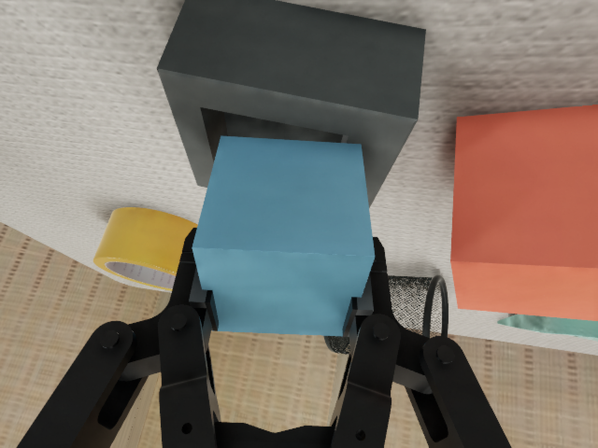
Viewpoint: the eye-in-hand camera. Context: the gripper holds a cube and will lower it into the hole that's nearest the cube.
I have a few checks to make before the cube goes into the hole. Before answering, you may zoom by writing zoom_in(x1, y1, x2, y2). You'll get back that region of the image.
zoom_in(120, 0, 450, 330)
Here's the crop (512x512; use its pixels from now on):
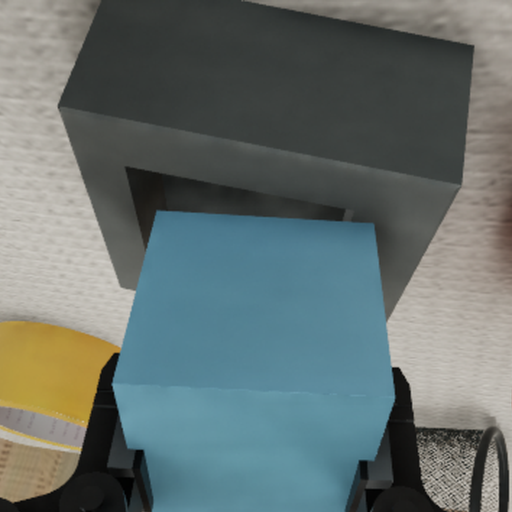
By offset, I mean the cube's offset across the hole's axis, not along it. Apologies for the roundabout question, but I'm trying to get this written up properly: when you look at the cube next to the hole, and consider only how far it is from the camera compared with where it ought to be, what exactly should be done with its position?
Move it farther from the camera
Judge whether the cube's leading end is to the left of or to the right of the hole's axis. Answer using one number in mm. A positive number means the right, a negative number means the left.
9
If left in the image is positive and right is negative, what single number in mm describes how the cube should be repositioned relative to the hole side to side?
+9 mm
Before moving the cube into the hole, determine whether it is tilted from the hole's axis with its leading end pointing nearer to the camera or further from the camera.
further
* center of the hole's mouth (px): x=238, y=249
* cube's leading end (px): x=261, y=294
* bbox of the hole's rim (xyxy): [124, 165, 354, 312]
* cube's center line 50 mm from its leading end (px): x=251, y=464
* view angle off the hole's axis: 59.7 degrees
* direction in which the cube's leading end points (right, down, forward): [0.02, -0.76, 0.65]
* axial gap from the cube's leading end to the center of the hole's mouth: 12 mm
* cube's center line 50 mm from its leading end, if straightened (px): x=219, y=485
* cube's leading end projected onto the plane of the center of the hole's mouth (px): x=270, y=254
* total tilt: 19.8 degrees
